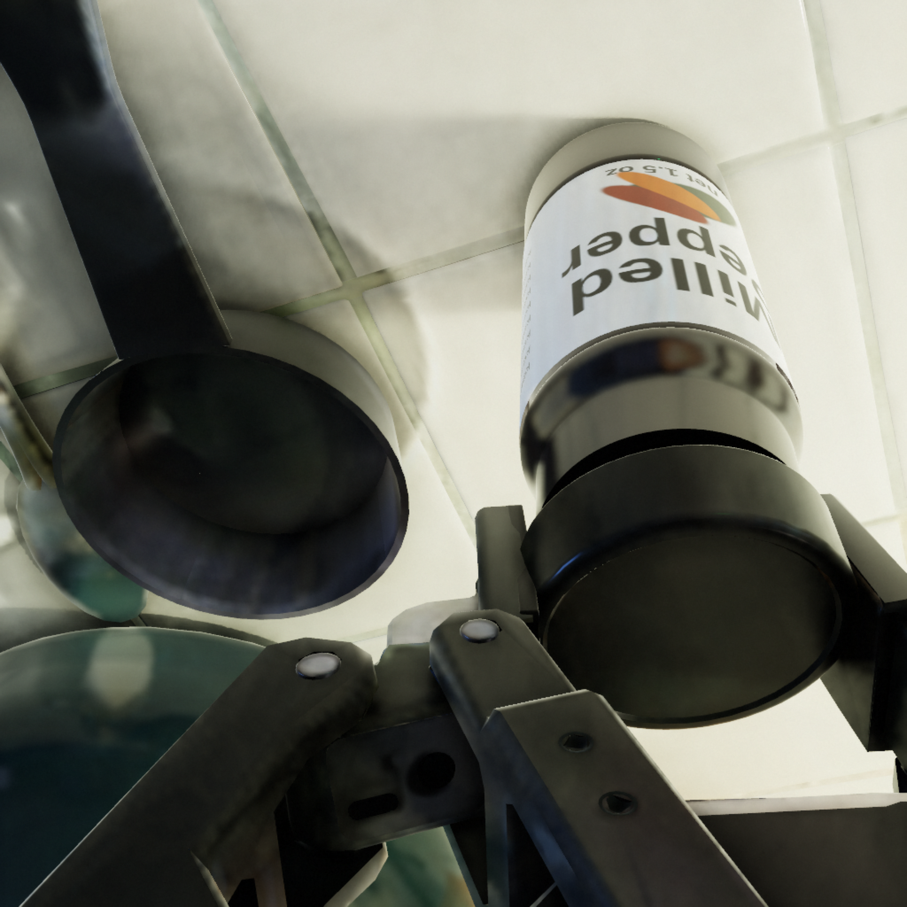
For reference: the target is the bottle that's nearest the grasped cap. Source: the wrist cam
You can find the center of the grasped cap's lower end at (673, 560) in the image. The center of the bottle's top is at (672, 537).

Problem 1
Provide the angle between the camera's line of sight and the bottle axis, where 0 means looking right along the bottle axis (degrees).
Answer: 43°
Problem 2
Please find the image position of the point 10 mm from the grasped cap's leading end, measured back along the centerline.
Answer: (685, 614)
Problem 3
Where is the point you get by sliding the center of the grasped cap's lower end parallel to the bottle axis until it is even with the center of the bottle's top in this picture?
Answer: (670, 539)
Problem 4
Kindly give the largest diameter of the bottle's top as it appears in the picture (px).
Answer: 279 px
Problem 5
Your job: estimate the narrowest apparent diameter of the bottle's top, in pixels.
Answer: 201 px
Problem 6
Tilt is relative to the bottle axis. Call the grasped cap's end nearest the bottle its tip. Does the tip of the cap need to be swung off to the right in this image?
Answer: Yes.
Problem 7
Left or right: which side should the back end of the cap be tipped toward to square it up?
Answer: Left
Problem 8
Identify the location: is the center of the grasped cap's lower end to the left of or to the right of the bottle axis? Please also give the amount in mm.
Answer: Left, 0.3 mm
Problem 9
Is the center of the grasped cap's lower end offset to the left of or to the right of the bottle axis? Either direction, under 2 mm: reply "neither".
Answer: neither
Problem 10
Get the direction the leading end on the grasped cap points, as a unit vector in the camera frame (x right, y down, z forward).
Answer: [-0.01, -0.67, 0.75]
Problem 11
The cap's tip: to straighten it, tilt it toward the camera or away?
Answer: Away, by 4°.
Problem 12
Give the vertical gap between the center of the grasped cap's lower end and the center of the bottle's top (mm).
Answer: 4.3 mm
